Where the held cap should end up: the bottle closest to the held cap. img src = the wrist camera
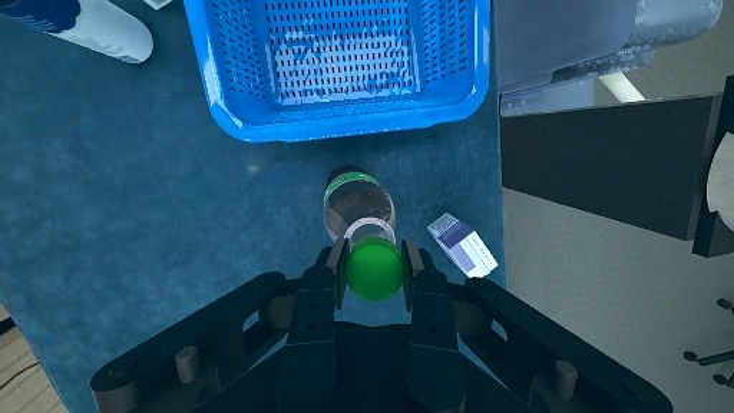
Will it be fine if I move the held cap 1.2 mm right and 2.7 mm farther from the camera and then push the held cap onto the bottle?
Not yet. That move goes the wrong way. Tilt the held cap's rear end 6° right and 14° farther from the camera, pivoting on its leading end. Move the held cap 1.2 mm right and 2.7 mm closer to the camera. Then guide it straight on.
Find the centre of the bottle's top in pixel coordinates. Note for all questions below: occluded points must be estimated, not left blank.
(373, 253)
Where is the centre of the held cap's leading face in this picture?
(374, 263)
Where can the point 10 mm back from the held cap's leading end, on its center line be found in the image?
(374, 269)
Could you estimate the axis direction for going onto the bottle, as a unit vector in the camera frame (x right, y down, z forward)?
[-0.13, -0.25, 0.96]
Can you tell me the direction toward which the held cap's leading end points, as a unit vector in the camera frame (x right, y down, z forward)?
[0.04, -0.06, 1.00]
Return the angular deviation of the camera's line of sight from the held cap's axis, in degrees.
15
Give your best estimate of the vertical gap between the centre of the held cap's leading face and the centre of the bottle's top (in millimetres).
7.0
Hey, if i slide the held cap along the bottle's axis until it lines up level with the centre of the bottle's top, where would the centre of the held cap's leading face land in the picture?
(373, 258)
